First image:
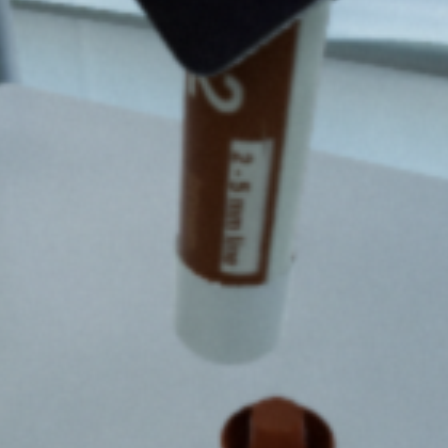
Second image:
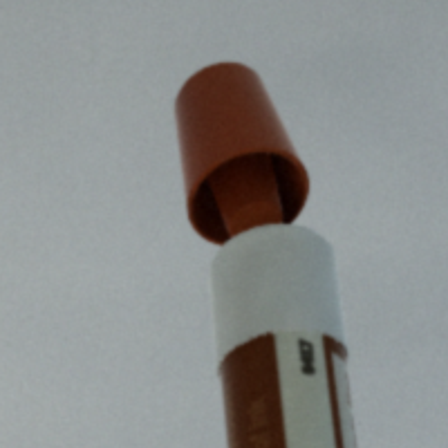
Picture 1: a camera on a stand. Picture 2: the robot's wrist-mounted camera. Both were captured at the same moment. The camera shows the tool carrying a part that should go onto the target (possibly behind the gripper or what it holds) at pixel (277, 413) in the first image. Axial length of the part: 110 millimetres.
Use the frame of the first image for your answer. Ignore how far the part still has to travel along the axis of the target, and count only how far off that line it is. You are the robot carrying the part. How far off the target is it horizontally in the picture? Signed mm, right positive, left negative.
-7.5 mm

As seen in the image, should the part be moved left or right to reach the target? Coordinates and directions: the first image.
Right

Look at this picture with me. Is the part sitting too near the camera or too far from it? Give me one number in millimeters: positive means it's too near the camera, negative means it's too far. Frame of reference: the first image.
-2.5 mm

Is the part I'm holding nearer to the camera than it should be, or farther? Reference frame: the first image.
It's farther than it should be.

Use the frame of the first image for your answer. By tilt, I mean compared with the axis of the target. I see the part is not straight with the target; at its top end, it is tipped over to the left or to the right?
It is tipped to the right.

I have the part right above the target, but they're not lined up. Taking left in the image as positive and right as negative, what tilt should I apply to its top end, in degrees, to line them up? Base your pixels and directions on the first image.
5°

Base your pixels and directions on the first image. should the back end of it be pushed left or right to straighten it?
left

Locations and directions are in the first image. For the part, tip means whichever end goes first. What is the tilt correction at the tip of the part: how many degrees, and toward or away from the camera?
10° toward the camera
